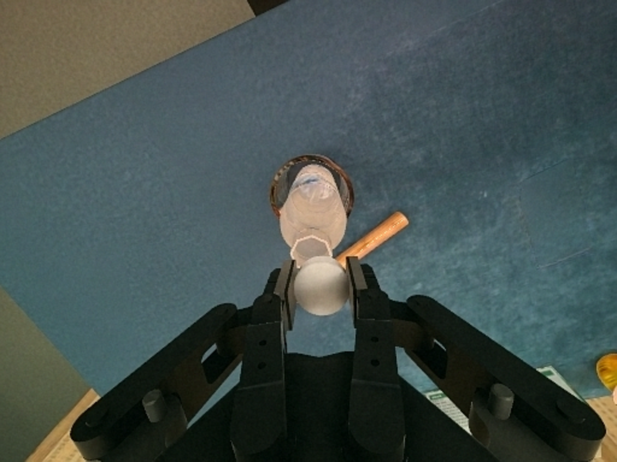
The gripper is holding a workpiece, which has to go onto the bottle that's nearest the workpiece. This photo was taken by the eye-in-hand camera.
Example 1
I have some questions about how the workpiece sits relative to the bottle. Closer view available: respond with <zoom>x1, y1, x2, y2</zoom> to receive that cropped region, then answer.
<zoom>270, 190, 410, 330</zoom>
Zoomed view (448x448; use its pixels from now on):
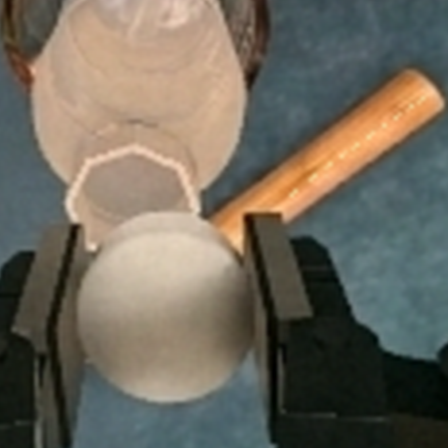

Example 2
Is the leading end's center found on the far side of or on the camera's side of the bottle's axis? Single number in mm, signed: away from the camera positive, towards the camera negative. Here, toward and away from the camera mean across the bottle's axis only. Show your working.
Leading end at [166, 292], bottle at [132, 207]
Gap along the axis ≈ 6.4 mm
Pushed straight on, it lands at [166, 274]
Its miss has a component of 67.2 px away from the camera
Scale that way ≈ 4.73 px/mm
Offset = 67.2 / 4.73 = 14.2 mm
Answer: 14.2

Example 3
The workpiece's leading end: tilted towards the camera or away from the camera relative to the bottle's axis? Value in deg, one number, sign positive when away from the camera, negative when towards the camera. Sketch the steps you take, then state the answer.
If it were straight, the workpiece would be seen about 32° from end-on
It's seen about 17° from end-on
Its tail end leans 32 - 17 = 15° towards the camera, so its leading end points away from the camera
Answer: 15

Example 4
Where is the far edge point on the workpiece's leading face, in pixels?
[164, 372]

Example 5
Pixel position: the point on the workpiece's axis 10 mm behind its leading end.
[165, 310]

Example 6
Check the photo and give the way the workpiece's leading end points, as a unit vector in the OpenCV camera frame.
[0.06, -0.11, 0.99]

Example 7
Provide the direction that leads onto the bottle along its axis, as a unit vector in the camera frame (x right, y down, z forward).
[0.03, -0.36, 0.93]

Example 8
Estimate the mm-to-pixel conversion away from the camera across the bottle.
4.9

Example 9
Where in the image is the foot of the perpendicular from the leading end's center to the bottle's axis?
[131, 222]
